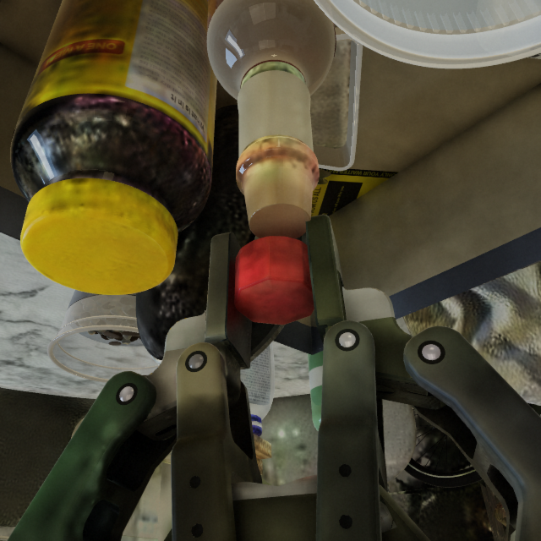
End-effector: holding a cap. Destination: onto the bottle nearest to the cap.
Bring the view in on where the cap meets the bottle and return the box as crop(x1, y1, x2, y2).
crop(190, 150, 370, 330)
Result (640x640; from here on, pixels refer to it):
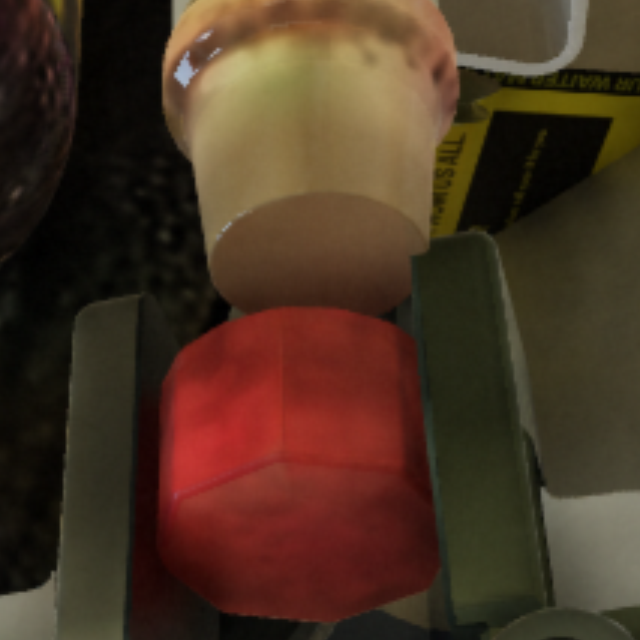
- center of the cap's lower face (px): (303, 400)
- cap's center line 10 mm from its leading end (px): (306, 499)
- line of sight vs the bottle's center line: 51.5°
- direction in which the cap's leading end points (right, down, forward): [-0.02, -0.81, 0.59]
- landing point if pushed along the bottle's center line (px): (300, 333)
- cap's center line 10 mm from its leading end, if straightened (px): (308, 502)
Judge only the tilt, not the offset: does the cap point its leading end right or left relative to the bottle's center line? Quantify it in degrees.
0.8° right
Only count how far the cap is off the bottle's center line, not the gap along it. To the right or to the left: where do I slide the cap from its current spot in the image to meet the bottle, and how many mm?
To the right, 1.8 mm
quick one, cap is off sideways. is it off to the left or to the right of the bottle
to the left
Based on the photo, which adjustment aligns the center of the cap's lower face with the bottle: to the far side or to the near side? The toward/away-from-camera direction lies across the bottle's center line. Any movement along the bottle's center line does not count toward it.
near side
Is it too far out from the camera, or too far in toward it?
Too far out from the camera, 9.4 mm.
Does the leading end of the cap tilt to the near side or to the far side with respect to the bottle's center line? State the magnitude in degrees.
3.0° to the far side
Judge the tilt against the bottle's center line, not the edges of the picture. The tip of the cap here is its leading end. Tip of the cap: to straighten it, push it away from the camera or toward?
Toward
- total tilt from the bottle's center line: 3.1°
